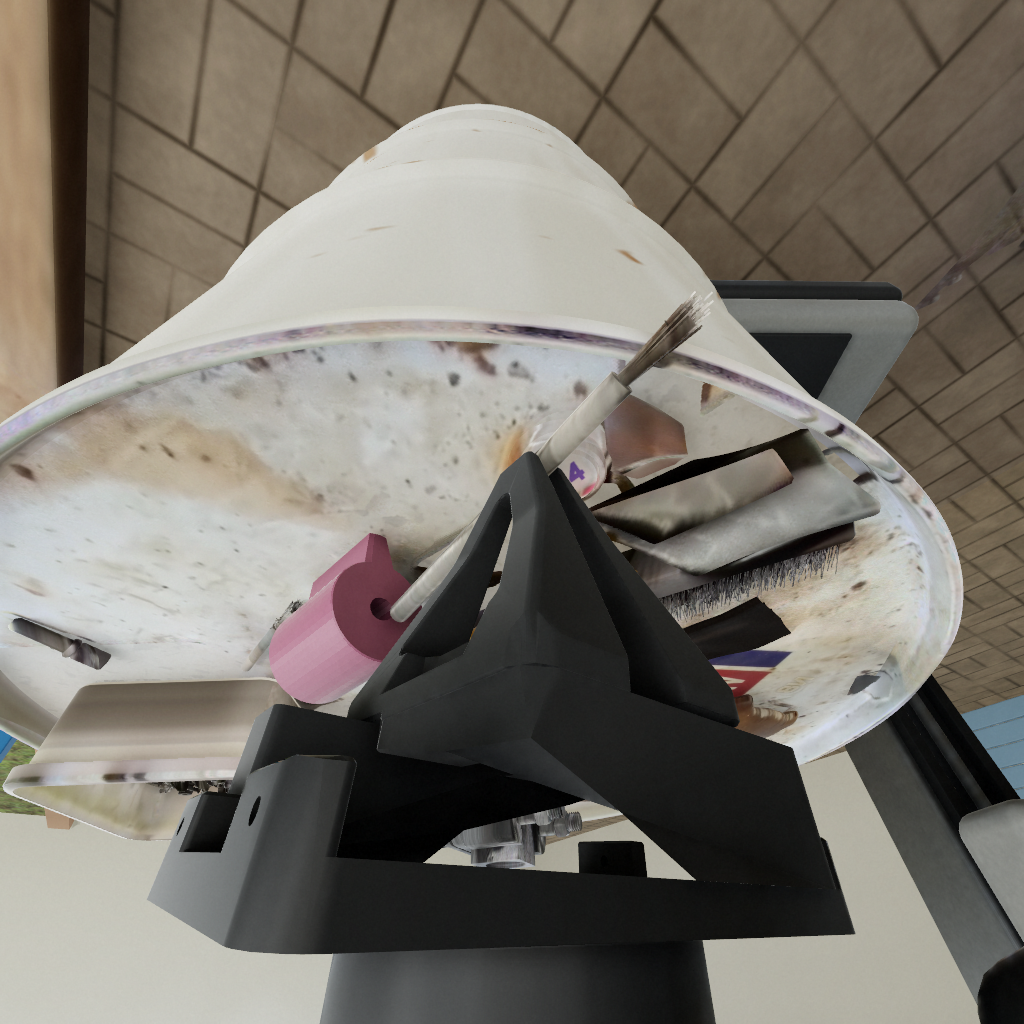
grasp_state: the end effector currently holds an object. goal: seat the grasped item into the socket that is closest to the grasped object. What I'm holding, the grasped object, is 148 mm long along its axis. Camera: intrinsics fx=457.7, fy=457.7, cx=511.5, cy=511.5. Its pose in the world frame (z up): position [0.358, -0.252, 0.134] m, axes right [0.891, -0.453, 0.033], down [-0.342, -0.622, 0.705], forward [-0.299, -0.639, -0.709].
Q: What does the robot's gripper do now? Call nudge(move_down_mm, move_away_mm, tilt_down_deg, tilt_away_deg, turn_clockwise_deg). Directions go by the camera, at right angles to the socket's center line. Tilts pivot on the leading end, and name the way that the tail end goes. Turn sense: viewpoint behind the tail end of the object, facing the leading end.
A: nudge(-5.4, -3.9, 7, 0, 0)

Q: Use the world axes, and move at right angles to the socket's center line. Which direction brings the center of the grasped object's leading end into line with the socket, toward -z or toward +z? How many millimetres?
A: 0 mm

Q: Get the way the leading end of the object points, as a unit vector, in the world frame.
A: [-0.91, -0.40, 0.07]

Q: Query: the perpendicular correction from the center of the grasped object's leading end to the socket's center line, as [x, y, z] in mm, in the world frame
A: [-2.0, 6.3, -0.2]

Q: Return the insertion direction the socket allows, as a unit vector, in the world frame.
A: [-0.95, -0.30, 0.00]
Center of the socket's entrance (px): [381, 608]
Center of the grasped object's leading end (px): [396, 615]
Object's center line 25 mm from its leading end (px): [432, 580]

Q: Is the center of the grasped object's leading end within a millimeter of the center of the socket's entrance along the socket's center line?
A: Yes
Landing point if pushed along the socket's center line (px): [396, 615]
